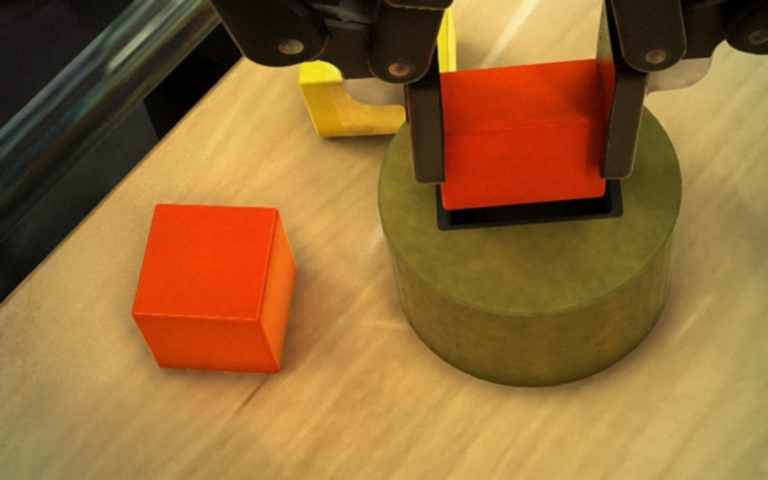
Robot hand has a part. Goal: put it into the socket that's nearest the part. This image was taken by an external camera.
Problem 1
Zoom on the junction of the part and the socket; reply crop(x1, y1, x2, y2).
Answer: crop(390, 10, 690, 310)
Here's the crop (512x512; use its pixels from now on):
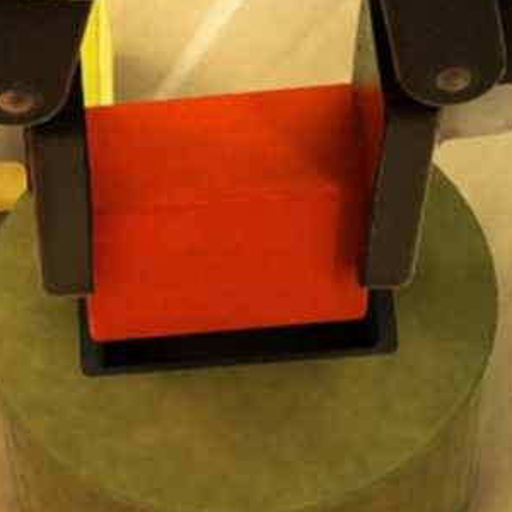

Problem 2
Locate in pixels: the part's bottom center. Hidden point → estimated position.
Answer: [223, 274]

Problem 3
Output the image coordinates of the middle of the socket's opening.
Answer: [234, 293]

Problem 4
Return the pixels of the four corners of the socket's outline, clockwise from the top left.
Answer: [92, 243], [367, 221], [382, 346], [98, 368]

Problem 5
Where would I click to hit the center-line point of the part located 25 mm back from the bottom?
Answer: [222, 164]

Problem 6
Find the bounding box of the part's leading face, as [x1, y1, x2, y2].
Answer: [82, 206, 369, 344]

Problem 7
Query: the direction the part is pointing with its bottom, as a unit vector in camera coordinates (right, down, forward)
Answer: [0.09, 0.51, 0.85]

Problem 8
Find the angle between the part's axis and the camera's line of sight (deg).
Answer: 34°

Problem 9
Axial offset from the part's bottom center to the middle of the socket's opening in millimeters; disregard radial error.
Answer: 8 mm

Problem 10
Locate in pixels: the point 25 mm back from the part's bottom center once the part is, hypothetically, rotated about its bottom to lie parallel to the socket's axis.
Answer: [217, 162]

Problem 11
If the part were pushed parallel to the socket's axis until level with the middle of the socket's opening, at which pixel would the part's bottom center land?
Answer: [225, 307]

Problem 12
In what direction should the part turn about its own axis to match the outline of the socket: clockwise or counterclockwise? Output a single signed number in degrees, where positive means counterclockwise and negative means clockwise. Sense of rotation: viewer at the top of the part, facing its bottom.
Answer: -1

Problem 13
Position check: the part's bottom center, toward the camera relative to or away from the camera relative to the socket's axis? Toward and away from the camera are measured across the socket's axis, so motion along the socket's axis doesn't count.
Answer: toward

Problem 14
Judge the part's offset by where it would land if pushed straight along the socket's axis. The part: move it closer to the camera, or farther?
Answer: Farther

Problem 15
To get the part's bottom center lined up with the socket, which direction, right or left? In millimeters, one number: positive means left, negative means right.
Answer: -1

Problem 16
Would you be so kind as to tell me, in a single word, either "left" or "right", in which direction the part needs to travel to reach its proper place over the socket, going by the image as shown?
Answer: right

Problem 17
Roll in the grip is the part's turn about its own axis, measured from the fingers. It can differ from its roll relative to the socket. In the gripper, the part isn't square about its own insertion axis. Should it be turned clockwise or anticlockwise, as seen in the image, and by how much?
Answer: clockwise, 2°

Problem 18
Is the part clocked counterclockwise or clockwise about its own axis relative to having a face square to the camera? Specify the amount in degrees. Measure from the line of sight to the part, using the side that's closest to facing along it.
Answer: counterclockwise, 5°

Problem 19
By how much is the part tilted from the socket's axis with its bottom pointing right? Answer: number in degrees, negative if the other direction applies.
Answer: -1
